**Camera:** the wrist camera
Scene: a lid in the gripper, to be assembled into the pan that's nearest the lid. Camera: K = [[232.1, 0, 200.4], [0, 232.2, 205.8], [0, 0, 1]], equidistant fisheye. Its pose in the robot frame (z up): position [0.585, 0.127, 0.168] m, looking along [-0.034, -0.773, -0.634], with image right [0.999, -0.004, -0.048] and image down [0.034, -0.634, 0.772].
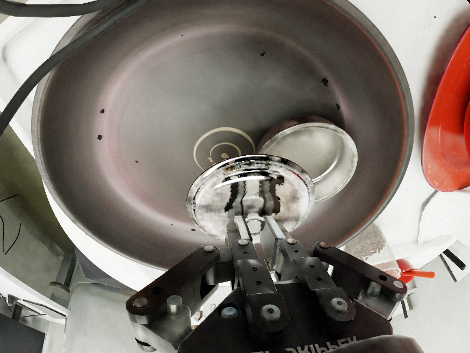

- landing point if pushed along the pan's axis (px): (251, 200)

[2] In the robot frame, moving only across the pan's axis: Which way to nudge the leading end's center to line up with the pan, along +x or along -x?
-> -x
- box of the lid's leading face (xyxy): [186, 153, 315, 242]

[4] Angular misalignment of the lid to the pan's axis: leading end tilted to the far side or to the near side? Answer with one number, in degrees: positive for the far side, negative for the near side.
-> 2

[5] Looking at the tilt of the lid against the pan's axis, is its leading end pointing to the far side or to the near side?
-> far side

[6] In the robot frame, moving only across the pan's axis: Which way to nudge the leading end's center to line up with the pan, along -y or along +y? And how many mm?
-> -y, 2.8 mm

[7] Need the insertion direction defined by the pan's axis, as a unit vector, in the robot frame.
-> [0.00, 0.00, -1.00]
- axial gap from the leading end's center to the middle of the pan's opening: 6.0 mm
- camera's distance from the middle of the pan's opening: 17.7 cm
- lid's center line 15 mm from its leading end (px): (253, 223)
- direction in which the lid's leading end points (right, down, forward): [0.05, -0.75, 0.66]
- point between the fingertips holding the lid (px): (251, 228)
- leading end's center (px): (251, 207)

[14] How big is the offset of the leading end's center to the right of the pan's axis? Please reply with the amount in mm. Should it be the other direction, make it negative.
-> 19.1

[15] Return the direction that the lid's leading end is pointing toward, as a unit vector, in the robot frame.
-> [0.01, -0.04, -1.00]
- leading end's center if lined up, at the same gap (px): (226, 208)
